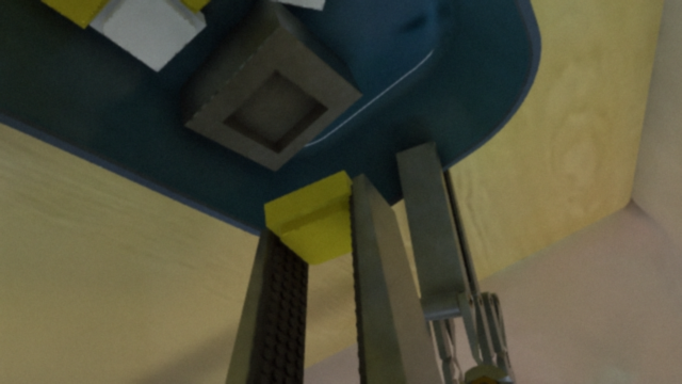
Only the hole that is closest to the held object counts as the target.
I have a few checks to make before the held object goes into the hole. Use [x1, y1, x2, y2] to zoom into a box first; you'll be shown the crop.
[140, 0, 510, 370]
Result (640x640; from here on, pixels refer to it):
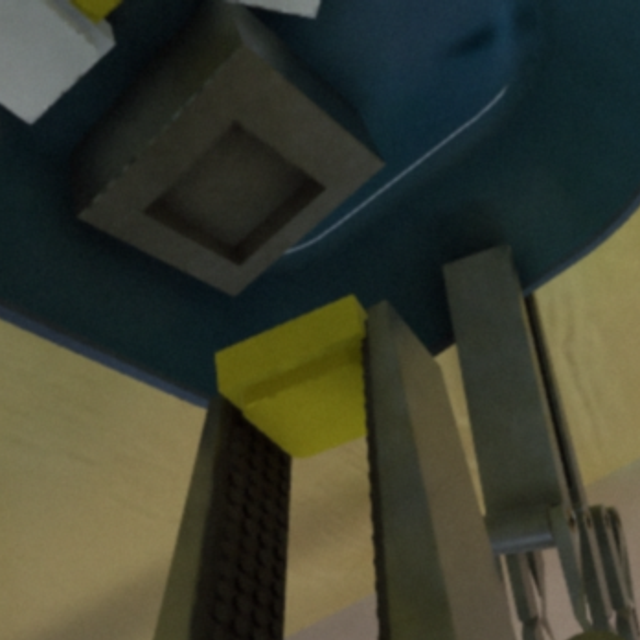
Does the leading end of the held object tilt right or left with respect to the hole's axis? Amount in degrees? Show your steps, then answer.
Leading end at (315, 361)
10 mm back along its center line: (322, 399)
If it were straight, that would be at (328, 398)
The difference has a component of 5.5 px left
At about 4.83 px/mm, that's 5.5 / 4.83 = 1.1 mm
Its tail end leans asin(1.1 / 10) = 6° that way, so its leading end points right
Answer: Right, 6 degrees
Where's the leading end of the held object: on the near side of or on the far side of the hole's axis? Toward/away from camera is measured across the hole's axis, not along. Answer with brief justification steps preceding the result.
Leading end at (315, 361), hole at (237, 200)
Gap along the axis ≈ 65.4 mm
Pushed straight in, it lands at (249, 171)
Its miss has a component of 23.3 px to the near side
Scale that way ≈ 2.88 px/mm
Offset = 23.3 / 2.88 = 8.1 mm
Answer: Near side
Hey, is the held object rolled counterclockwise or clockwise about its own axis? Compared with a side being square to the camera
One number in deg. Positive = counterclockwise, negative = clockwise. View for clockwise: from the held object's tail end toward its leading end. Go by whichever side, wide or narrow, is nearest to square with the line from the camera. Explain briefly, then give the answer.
Across its leading end, its midline runs from (251, 387) to (381, 333)
Square to the camera, that would run from (243, 375) to (386, 346)
So it's rolled about 19° counterclockwise
Answer: 19
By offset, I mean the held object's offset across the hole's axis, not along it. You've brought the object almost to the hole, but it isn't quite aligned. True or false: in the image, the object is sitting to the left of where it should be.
False
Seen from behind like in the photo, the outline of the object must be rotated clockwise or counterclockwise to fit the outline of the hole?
counterclockwise
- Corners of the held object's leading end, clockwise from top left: (214, 352), (352, 293), (405, 368), (284, 417)
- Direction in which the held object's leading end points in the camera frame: [-0.18, -0.78, 0.60]
